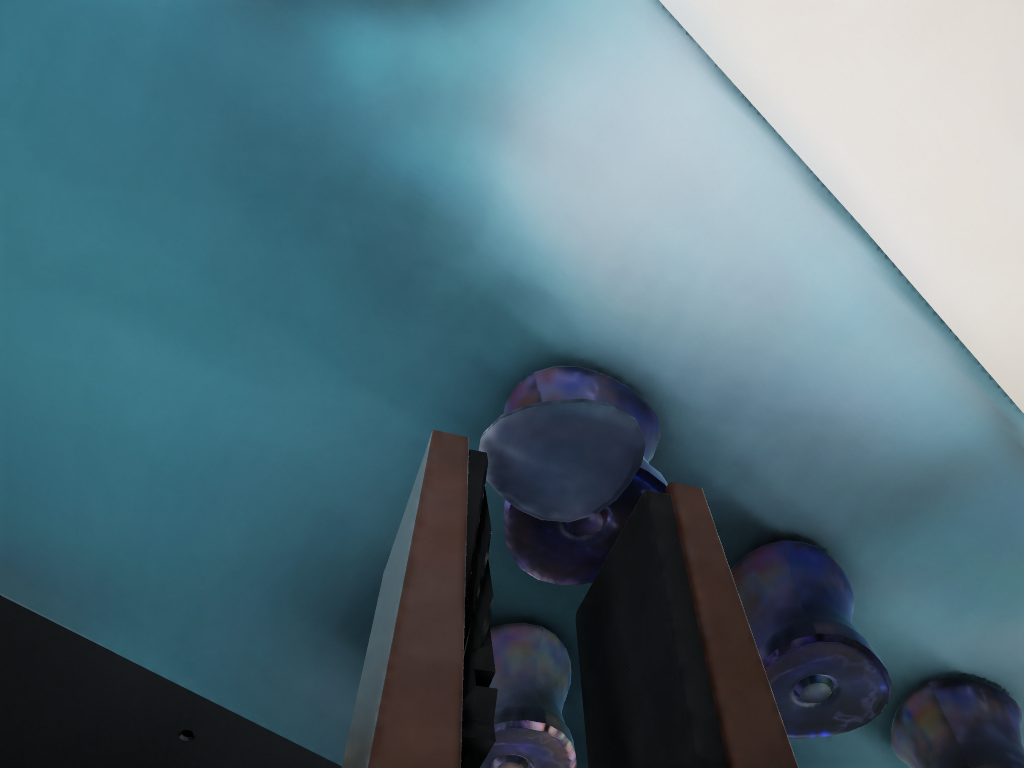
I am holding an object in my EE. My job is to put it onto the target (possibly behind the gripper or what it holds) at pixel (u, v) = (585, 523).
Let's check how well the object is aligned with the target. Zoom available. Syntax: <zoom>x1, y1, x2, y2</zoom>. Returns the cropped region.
<zoom>280, 160, 800, 680</zoom>
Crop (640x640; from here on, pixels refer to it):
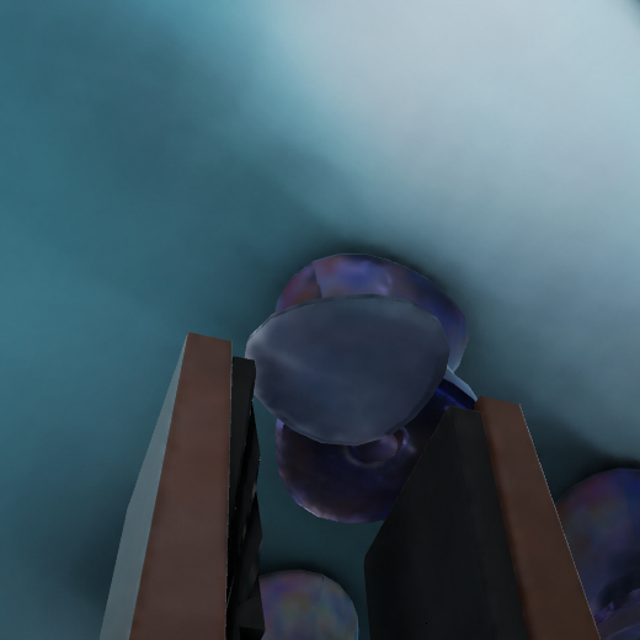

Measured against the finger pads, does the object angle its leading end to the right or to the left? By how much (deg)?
left, 0.4°

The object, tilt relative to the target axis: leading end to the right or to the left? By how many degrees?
left, 0.1°

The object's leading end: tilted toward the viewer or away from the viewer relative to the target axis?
toward

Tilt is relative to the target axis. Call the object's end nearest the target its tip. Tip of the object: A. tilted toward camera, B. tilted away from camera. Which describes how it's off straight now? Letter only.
A

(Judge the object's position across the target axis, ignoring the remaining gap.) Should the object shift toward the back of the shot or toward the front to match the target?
Toward the back

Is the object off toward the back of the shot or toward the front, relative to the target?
Toward the front

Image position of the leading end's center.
(346,365)

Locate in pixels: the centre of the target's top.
(375,447)

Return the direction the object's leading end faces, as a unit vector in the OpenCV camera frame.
[-0.03, -0.63, 0.78]

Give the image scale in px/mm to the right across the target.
9.4

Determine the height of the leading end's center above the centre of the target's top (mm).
2.0 mm

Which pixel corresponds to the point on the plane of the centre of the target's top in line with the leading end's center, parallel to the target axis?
(345,353)

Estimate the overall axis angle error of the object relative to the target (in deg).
6.8°
